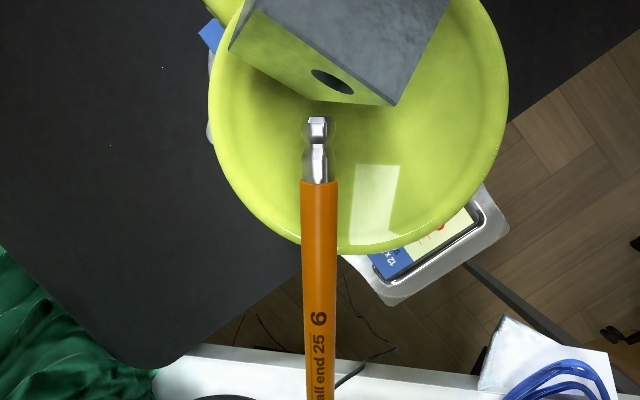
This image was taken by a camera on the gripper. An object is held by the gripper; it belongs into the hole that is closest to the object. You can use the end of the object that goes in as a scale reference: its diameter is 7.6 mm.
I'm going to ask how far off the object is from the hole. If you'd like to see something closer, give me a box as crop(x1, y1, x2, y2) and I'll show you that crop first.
crop(190, 40, 410, 260)
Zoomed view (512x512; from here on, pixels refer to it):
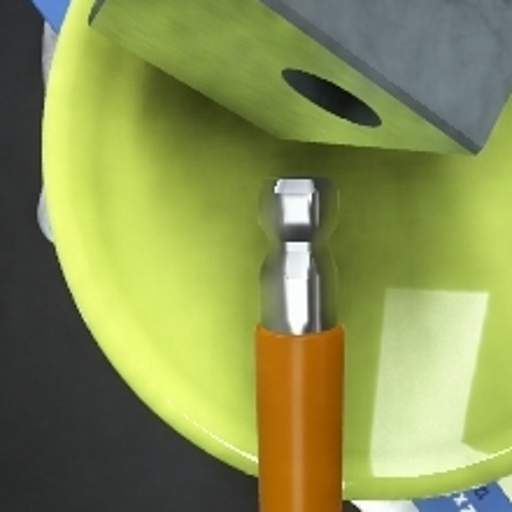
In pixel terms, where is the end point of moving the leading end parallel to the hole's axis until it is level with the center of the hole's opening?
[332, 101]
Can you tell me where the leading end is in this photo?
[297, 176]
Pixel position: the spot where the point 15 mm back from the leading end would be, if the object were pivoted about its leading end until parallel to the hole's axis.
[218, 351]
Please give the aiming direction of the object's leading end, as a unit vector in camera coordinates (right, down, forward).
[0.00, -0.94, -0.33]
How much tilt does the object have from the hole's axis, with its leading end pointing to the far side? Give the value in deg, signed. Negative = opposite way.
-7
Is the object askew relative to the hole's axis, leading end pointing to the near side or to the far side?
Near side
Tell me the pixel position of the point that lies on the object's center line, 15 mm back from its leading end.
[298, 363]
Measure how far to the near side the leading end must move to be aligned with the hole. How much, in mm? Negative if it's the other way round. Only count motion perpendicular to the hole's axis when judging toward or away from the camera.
0.5
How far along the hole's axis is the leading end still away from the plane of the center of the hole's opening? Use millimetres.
5.9 mm
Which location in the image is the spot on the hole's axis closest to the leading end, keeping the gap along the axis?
[297, 175]
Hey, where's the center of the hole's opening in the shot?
[331, 99]
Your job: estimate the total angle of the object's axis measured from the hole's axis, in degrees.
27
